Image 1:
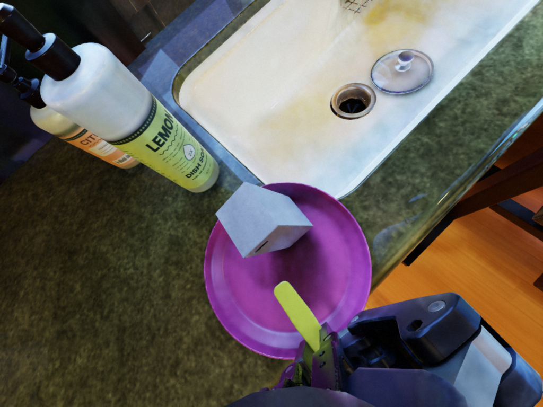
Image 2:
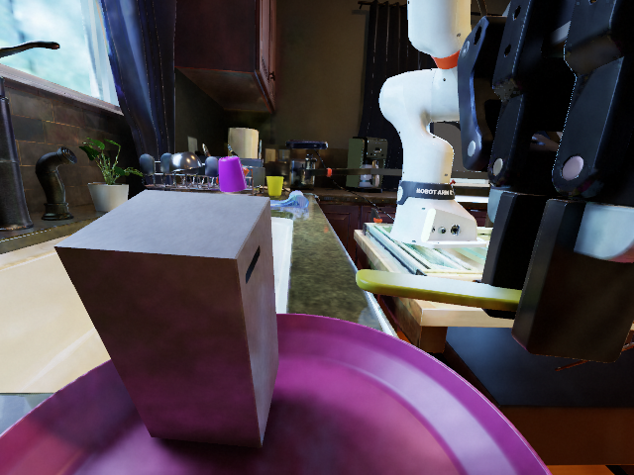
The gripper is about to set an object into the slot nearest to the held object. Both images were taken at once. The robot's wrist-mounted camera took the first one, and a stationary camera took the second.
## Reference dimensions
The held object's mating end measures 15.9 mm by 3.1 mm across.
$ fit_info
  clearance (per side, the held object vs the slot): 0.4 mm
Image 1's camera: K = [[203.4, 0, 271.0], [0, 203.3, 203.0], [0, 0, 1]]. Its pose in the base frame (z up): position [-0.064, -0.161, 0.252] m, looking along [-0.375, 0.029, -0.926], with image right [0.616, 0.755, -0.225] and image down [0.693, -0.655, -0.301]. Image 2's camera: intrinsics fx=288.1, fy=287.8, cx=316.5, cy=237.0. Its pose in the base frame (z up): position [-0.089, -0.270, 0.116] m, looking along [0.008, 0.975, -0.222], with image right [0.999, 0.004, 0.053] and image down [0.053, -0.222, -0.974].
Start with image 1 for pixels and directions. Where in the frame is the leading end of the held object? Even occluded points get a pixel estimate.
(278, 284)
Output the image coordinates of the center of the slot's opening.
(261, 247)
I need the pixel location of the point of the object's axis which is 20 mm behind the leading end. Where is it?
(295, 307)
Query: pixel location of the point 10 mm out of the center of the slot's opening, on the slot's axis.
(267, 257)
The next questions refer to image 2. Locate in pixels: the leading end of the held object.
(356, 278)
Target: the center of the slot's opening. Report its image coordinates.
(253, 263)
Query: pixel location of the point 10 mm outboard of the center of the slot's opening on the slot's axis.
(285, 265)
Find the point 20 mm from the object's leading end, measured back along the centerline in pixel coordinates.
(426, 287)
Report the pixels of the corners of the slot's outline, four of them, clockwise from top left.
(259, 243), (260, 253), (246, 285), (244, 275)
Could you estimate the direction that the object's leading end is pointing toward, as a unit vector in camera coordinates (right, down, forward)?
[-0.99, -0.13, 0.02]
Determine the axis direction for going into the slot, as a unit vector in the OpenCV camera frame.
[-1.00, -0.06, 0.05]
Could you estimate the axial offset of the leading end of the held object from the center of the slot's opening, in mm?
31
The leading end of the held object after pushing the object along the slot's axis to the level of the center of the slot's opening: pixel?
(248, 271)
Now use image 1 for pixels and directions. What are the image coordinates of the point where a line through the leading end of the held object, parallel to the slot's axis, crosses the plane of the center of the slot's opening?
(256, 251)
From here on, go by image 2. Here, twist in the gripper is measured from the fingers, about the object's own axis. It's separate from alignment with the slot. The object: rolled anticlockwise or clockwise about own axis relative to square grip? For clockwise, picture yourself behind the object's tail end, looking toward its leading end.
Clockwise
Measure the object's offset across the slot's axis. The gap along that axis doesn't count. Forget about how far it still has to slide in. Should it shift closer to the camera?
No
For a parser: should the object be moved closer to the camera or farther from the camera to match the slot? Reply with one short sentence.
It should be moved farther from the camera.
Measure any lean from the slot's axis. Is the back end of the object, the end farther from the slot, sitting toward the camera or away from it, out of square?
Away from it
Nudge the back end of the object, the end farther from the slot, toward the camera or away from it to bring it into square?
Toward the camera
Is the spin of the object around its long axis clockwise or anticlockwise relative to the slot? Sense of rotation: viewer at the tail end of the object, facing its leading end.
Clockwise
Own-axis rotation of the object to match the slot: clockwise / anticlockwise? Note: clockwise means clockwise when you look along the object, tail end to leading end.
Anticlockwise
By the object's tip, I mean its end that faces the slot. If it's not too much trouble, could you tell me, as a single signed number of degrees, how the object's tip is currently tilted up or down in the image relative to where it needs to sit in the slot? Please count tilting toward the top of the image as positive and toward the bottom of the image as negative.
+3°
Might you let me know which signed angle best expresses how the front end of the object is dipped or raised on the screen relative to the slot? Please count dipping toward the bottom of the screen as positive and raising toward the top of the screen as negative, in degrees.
-3°
